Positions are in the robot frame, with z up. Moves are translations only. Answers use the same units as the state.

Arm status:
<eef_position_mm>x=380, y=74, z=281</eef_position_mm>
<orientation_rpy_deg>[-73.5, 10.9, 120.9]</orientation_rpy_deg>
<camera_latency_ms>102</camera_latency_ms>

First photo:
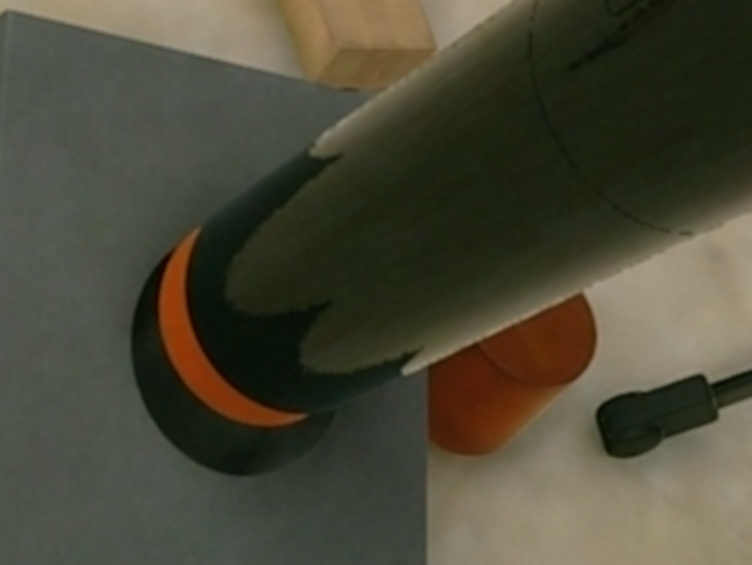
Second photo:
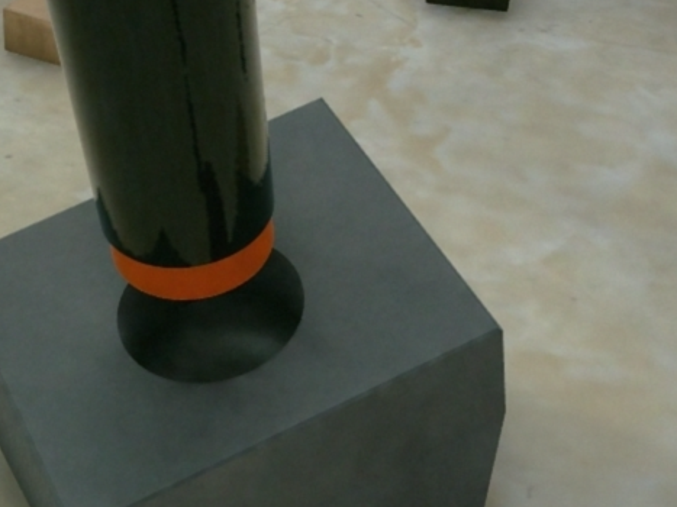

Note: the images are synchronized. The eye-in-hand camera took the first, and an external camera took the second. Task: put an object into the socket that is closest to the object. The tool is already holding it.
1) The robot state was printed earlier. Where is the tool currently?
x=380, y=74, z=281
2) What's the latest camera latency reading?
102 ms
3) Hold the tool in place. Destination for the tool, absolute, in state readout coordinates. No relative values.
x=380, y=74, z=281
